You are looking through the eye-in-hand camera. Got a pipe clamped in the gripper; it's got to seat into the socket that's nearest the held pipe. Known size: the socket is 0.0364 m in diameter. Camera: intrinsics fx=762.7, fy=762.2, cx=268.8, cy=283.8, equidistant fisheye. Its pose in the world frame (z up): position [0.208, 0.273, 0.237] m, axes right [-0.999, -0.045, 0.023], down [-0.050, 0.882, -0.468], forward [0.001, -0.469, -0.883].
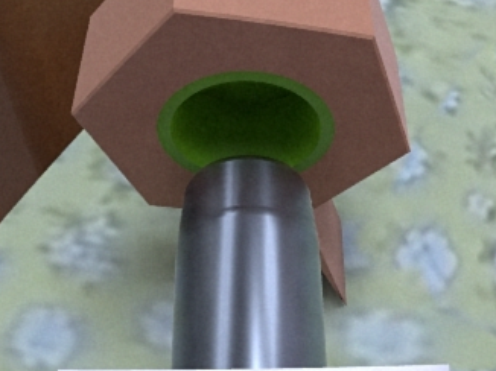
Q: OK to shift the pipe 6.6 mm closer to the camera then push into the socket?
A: Yes. It's already straight, so go ahead.

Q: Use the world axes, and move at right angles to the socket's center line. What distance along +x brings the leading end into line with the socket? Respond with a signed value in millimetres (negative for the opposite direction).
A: 0.4

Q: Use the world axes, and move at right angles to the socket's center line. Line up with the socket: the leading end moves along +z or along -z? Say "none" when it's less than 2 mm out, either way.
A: +z

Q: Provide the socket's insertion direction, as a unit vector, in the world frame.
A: [0.05, -1.00, 0.00]

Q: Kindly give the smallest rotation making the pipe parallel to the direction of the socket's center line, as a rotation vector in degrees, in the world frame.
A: [-2, 0, -1]

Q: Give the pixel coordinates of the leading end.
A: [247, 192]

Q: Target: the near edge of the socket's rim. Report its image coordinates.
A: [246, 80]

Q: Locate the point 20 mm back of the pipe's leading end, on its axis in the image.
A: [247, 263]

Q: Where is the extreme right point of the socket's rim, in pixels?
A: [321, 133]

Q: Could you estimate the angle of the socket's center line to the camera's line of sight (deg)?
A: 51

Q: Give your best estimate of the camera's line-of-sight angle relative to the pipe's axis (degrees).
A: 53

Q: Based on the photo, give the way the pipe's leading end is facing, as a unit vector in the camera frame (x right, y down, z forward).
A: [-0.02, -0.87, 0.50]

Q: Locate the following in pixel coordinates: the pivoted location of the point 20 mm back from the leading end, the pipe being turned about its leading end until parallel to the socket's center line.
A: [246, 265]

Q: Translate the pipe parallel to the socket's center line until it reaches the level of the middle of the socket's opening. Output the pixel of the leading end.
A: [247, 149]

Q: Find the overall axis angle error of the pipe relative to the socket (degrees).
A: 2
